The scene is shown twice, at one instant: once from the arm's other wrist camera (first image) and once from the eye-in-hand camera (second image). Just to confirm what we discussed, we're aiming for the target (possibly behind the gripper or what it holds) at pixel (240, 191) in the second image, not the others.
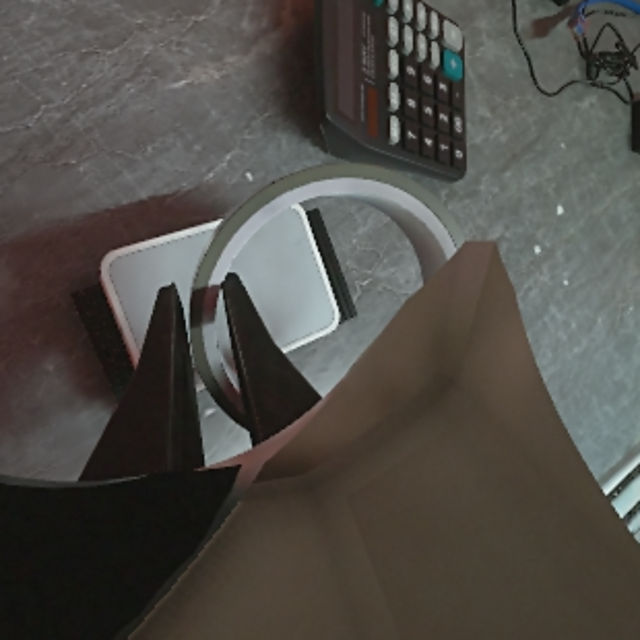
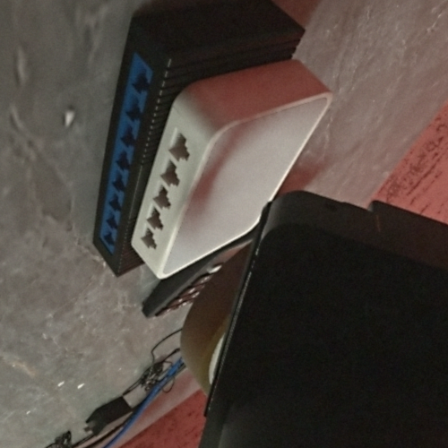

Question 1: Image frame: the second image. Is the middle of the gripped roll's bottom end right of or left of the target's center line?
left
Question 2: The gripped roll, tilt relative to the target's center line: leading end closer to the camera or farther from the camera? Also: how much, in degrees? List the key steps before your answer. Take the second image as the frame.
If it were straight, the gripped roll would be seen about 82° from end-on
It's seen about 60° from end-on
Its tail end leans 82 - 60 = 22° closer to the camera, so its leading end points farther from the camera
=> farther, 22°
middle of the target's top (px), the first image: (233, 294)
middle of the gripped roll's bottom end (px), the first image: (320, 309)
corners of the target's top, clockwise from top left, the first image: (91, 254), (300, 194), (345, 326), (153, 412)
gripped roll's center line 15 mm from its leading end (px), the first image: (336, 321)
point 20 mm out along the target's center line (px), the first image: (248, 289)
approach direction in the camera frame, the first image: [-0.33, 0.04, 0.94]
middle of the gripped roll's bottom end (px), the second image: (278, 303)
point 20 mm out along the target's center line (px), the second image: (270, 224)
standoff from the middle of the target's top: 47.7 mm
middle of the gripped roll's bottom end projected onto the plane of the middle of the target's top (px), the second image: (207, 219)
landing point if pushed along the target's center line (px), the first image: (266, 316)
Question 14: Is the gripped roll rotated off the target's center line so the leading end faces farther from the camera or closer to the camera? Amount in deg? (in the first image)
farther, 16°
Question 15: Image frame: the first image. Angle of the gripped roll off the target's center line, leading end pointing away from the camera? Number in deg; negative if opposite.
16
